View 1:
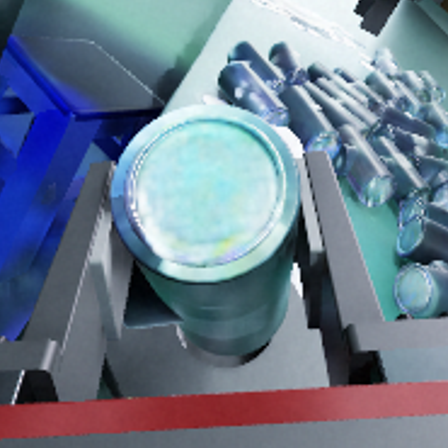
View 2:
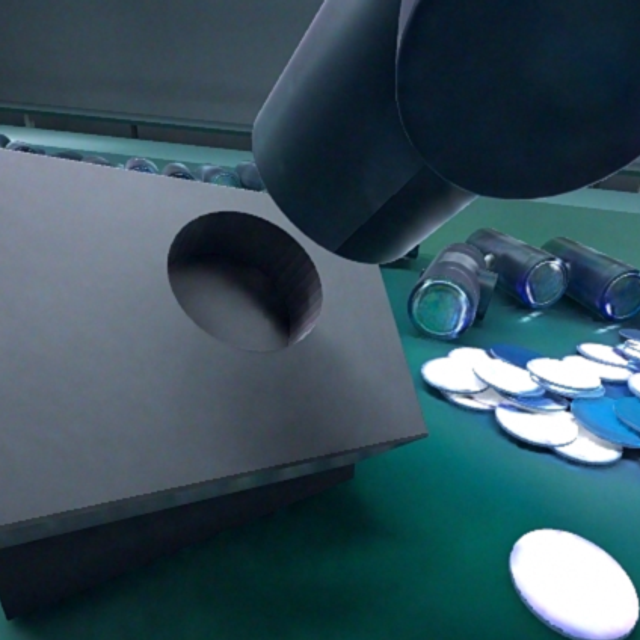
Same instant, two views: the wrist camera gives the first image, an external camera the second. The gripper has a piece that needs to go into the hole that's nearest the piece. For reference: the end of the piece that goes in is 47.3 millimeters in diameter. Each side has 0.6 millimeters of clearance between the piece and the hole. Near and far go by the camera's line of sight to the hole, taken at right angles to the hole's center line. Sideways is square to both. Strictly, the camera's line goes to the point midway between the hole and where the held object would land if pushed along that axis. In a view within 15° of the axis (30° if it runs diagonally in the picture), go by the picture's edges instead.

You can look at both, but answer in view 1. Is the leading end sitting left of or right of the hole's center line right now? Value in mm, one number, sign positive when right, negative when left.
+4

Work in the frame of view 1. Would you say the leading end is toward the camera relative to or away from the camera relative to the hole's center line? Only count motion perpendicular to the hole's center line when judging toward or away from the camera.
Toward

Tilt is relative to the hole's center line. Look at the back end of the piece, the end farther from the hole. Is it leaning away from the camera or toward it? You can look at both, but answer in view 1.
Toward it

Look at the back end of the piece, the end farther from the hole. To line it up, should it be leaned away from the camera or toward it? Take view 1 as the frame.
Away

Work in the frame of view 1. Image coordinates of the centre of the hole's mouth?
(226, 312)

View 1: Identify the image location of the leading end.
(230, 293)

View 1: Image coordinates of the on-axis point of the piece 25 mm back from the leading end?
(226, 276)

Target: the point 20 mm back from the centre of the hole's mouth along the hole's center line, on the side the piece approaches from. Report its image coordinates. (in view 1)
(223, 299)

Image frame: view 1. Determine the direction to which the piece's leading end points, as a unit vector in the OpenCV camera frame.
[0.04, 0.53, 0.85]

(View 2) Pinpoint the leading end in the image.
(340, 183)

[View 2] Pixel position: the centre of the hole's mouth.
(252, 277)

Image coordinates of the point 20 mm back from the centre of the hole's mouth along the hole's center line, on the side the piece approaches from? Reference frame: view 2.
(277, 242)

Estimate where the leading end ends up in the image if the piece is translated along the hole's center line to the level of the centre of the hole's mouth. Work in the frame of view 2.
(270, 272)

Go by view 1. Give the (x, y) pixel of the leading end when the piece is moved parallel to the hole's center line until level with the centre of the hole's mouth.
(237, 322)

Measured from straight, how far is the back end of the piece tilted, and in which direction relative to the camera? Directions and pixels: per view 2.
2°, away from the camera

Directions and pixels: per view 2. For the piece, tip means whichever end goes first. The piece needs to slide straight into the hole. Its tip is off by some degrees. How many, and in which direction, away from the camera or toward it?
2 degrees, toward the camera.
